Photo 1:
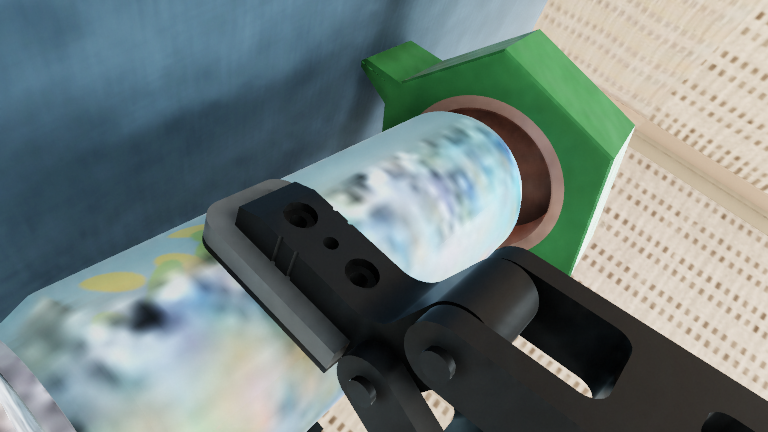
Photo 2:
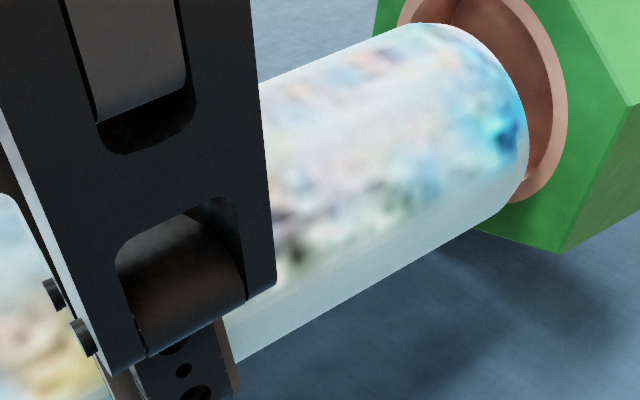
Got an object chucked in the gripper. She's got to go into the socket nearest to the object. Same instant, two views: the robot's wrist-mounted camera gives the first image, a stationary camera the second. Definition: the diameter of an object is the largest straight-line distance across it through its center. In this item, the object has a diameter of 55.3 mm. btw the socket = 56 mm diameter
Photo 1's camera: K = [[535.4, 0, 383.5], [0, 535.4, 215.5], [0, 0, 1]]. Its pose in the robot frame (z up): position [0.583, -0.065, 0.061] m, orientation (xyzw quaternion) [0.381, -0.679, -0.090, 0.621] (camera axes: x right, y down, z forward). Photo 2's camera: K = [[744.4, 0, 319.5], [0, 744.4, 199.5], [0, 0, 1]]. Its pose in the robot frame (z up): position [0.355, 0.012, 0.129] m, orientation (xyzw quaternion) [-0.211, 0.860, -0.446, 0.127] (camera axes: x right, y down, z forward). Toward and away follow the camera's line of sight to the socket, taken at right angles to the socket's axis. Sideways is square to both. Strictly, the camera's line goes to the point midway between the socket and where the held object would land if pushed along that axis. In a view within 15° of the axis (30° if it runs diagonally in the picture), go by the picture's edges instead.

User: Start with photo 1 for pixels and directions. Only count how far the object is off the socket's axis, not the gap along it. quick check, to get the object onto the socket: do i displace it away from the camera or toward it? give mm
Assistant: toward the camera, 2 mm
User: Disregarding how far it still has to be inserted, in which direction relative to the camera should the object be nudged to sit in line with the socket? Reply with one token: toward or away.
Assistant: toward
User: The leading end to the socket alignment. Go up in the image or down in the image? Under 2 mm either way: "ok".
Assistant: Down
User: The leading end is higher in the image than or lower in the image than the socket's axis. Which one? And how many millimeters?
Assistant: 5 mm higher
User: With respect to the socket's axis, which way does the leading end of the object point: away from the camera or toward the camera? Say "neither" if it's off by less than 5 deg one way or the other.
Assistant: neither
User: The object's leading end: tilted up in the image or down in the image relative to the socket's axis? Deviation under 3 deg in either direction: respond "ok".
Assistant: Down
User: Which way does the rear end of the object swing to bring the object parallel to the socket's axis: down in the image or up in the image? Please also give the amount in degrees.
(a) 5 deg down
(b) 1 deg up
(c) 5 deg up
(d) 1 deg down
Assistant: a
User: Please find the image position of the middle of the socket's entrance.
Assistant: (476, 180)
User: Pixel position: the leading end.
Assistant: (457, 180)
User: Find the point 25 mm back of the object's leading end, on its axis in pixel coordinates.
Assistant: (421, 205)
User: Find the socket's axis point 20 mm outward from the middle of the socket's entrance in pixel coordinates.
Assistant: (452, 203)
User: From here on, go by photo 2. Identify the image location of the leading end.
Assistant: (458, 115)
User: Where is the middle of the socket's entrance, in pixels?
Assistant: (469, 91)
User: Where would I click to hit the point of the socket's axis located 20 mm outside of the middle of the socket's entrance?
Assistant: (413, 112)
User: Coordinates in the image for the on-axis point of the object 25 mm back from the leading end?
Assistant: (386, 150)
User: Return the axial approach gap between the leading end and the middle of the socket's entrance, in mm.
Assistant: 5
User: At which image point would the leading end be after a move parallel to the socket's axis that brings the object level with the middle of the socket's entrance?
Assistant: (471, 110)
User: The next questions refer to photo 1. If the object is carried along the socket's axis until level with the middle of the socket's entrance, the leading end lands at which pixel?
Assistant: (463, 175)
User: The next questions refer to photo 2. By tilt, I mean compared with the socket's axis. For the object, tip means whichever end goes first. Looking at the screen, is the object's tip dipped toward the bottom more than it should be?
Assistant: No
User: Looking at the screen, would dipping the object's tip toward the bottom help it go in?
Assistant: Yes
